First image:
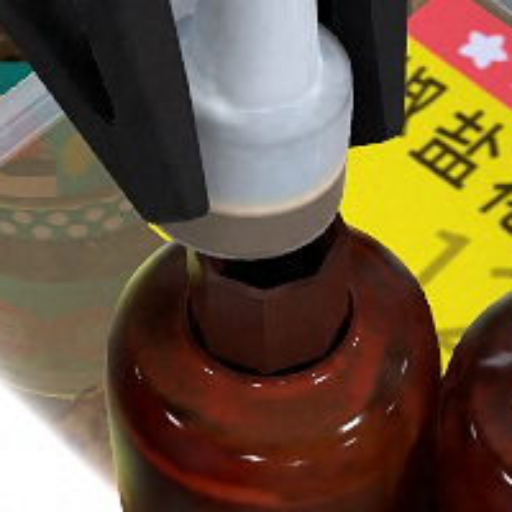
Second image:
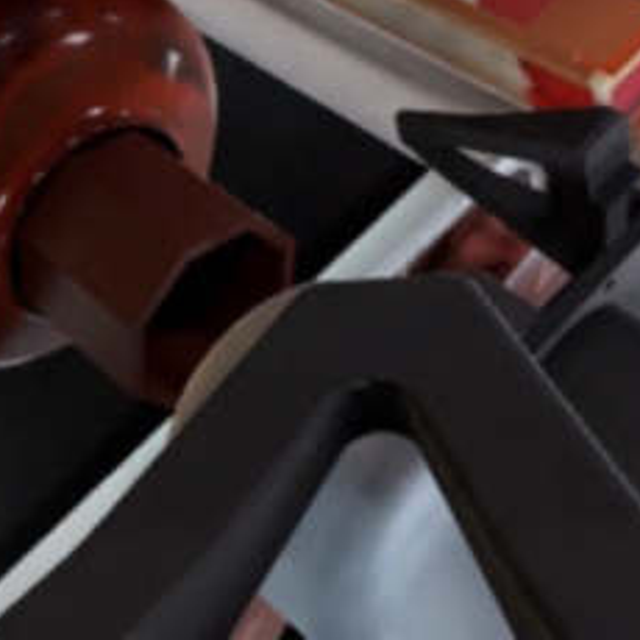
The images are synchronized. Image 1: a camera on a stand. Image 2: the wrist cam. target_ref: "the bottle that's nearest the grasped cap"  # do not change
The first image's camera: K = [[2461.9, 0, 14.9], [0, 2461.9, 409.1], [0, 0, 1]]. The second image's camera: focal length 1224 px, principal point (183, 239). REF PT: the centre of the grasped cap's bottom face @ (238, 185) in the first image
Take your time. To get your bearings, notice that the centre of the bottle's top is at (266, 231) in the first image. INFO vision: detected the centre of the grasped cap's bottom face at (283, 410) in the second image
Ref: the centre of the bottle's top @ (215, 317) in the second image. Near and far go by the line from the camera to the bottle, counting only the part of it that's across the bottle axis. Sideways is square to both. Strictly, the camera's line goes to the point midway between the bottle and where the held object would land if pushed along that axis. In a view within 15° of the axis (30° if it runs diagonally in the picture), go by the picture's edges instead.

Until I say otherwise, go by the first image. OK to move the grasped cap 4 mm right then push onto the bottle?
No. Tilt the grasped cap's tail end 5° left and 7° closer to the camera, pivoting on its leading end. Then make that move, and push it straight on.

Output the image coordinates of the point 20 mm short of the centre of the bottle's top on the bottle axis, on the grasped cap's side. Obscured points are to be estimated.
(264, 141)

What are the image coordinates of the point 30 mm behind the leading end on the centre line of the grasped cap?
(254, 16)

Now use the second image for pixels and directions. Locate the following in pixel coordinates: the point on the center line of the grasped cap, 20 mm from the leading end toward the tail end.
(435, 535)

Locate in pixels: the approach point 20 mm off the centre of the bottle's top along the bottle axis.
(364, 436)

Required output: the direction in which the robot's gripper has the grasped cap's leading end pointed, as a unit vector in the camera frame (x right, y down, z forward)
[-0.57, -0.42, 0.71]

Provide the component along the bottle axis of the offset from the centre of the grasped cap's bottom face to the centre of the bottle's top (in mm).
11 mm

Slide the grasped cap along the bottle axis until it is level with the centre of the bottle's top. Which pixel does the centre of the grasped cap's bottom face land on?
(206, 347)

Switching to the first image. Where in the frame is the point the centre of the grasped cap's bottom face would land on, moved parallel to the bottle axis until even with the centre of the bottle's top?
(241, 234)
